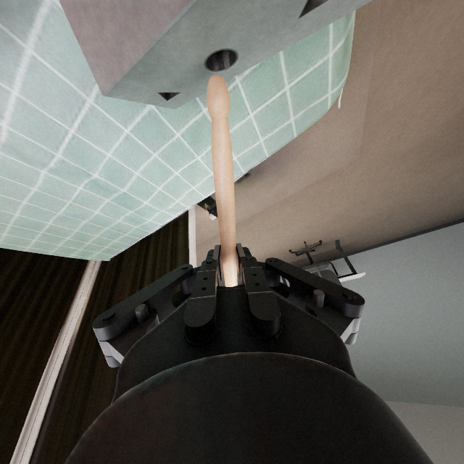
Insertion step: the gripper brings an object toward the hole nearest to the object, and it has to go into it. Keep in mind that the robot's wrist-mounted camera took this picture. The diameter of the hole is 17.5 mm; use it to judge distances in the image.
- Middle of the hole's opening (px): [221, 61]
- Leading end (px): [216, 76]
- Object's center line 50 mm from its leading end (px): [223, 171]
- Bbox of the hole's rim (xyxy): [205, 49, 236, 70]
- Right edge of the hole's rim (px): [236, 56]
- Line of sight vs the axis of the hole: 67°
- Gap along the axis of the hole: 6.4 mm
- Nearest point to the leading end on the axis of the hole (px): [223, 76]
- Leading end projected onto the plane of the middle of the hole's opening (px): [213, 60]
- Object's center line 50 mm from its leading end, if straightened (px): [232, 170]
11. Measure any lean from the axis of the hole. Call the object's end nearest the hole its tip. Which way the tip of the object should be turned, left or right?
It should be turned to the left.
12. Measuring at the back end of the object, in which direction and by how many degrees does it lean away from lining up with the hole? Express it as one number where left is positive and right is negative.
+8°
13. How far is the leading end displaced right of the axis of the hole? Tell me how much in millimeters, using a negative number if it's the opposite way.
-3.9
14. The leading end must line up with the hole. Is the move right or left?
Right
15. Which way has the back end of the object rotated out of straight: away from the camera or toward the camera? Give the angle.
Away from the camera, 6°
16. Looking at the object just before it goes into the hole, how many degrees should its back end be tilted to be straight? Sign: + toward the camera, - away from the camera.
+6°
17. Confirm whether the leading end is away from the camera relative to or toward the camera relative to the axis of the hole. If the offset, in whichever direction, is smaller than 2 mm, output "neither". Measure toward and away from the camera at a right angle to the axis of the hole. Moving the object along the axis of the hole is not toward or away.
Toward
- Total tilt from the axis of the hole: 10°
